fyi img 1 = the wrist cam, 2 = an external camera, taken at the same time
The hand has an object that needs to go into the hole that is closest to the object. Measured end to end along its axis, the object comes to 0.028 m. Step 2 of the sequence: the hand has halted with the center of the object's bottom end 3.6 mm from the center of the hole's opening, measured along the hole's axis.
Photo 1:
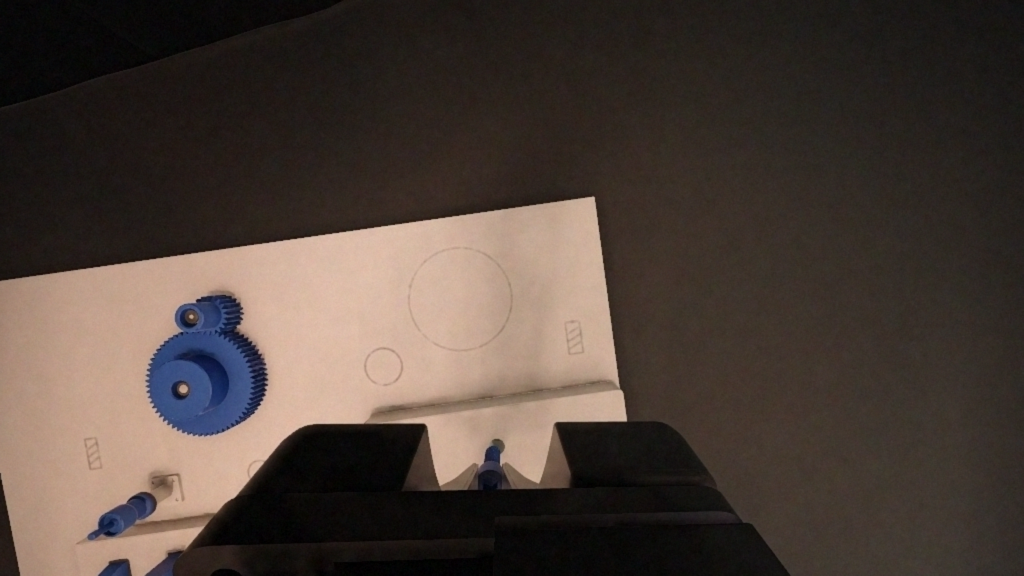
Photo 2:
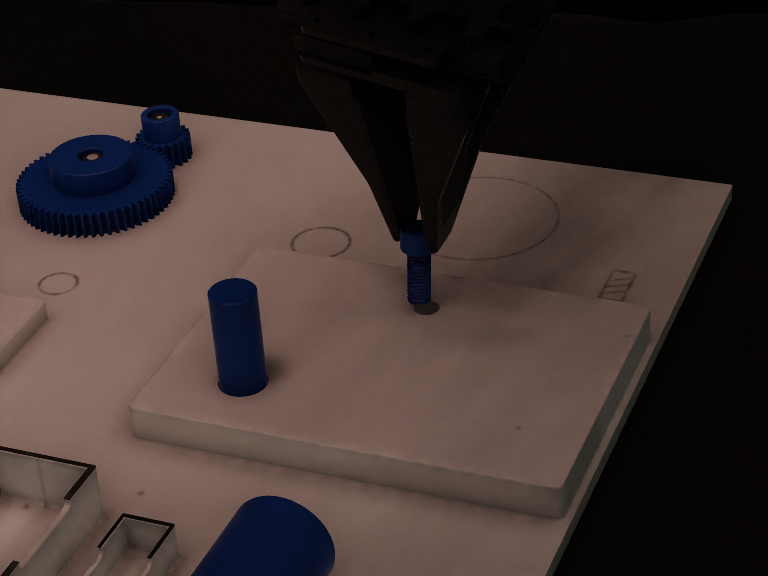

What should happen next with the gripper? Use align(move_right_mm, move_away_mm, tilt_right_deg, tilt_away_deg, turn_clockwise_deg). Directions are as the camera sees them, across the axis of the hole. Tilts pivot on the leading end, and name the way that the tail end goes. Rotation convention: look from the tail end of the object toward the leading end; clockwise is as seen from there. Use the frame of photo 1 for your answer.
align(1.8, -1.6, 0, 5, 0)
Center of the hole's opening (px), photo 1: (496, 446)
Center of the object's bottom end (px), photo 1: (492, 452)
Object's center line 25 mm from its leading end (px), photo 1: (489, 479)
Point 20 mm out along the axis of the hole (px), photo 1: (494, 469)
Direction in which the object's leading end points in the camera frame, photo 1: [-0.01, 0.05, 1.00]
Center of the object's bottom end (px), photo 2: (419, 299)
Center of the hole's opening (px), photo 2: (426, 307)
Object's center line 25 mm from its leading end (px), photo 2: (418, 236)
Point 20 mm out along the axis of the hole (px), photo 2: (423, 259)
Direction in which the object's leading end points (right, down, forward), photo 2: [0.01, 0.88, 0.48]
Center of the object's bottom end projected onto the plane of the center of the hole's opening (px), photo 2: (419, 308)
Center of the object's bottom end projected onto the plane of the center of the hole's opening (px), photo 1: (493, 449)
